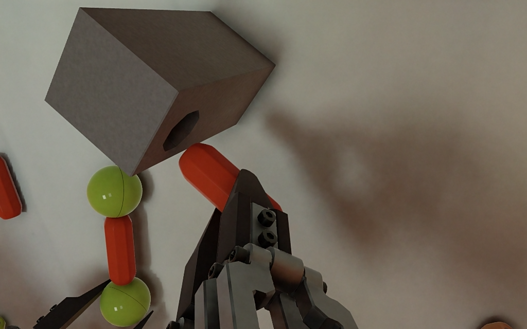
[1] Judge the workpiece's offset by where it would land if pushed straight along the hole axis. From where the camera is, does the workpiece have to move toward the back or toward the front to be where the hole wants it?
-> front
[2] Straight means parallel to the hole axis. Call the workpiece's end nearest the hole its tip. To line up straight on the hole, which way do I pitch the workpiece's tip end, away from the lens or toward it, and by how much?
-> Toward the lens, 4°
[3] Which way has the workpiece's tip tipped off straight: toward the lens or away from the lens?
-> Away from the lens, by 4°.
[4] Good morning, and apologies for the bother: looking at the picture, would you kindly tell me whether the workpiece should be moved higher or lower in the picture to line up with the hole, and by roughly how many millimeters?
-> Higher, by 5.3 mm
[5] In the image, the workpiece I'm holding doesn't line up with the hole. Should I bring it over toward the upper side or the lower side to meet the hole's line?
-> upper
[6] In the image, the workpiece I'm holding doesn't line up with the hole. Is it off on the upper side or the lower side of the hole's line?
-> lower
